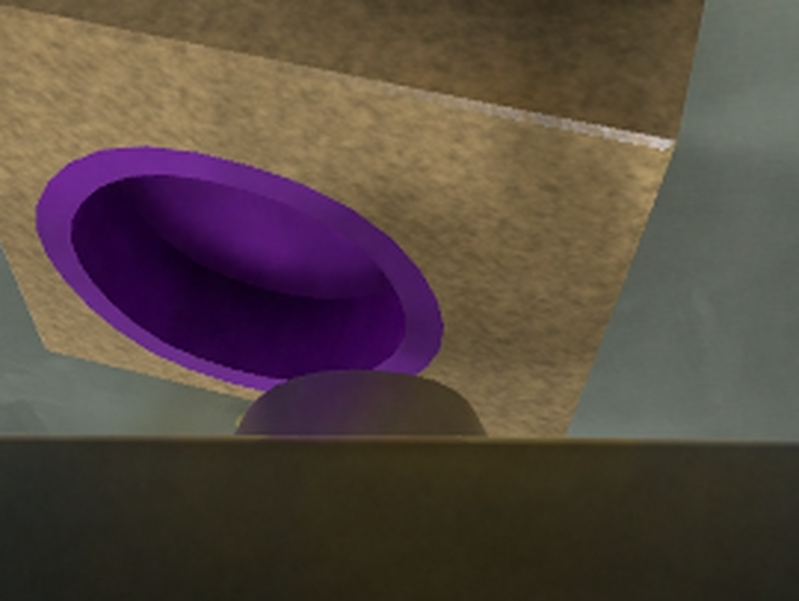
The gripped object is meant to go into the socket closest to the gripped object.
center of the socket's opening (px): (234, 289)
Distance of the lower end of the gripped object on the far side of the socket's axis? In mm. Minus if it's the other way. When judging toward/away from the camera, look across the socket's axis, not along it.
-3
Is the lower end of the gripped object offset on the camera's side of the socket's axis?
yes
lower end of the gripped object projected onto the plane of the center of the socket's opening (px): (386, 327)
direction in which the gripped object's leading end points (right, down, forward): [0.02, -0.89, 0.46]
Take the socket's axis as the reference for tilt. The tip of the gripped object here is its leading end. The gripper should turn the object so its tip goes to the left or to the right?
So the tip goes to the right.
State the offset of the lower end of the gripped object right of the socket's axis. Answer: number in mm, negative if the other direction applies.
+22
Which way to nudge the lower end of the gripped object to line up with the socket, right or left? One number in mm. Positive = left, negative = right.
+22
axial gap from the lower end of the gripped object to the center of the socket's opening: 15 mm
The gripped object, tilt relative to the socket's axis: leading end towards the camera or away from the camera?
away
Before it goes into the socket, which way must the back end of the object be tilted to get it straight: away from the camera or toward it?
The back end must be tilted 5° away from the camera.
